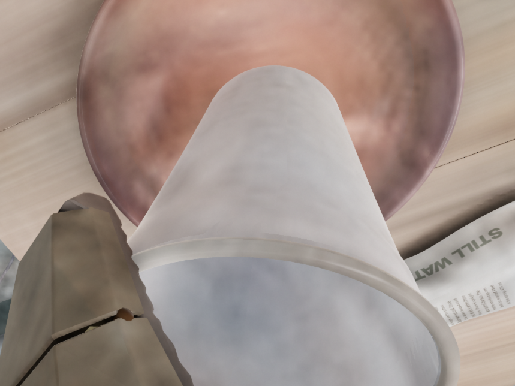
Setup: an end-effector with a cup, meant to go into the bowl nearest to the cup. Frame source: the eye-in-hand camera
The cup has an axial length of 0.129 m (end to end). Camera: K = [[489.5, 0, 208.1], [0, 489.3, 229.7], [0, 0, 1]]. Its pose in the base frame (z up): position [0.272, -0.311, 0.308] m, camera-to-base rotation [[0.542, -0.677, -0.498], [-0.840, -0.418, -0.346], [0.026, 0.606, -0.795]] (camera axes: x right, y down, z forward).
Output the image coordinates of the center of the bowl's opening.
(269, 126)

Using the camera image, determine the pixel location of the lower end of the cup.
(272, 126)

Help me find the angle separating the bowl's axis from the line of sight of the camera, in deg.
27°

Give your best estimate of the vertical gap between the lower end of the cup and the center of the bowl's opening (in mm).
39 mm

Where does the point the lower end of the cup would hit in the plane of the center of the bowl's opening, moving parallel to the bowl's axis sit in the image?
(262, 94)

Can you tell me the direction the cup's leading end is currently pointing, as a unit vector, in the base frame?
[0.19, -0.07, -0.98]

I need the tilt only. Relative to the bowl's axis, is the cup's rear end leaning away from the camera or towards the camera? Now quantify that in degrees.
away, 4°

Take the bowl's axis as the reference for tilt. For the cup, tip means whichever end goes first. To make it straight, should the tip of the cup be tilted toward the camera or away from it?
The tip should be tilted 4° away from the camera.

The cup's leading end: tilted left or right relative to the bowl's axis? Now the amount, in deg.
right, 11°

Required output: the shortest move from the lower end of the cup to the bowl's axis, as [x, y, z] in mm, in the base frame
[-12.7, -13.8, 0.0]

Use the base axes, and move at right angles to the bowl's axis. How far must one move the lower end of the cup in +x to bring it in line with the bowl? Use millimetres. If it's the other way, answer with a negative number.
-13

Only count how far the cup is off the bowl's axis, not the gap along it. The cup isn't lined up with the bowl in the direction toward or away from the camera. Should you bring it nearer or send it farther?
Farther

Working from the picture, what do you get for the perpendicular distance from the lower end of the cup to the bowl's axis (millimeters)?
19 mm
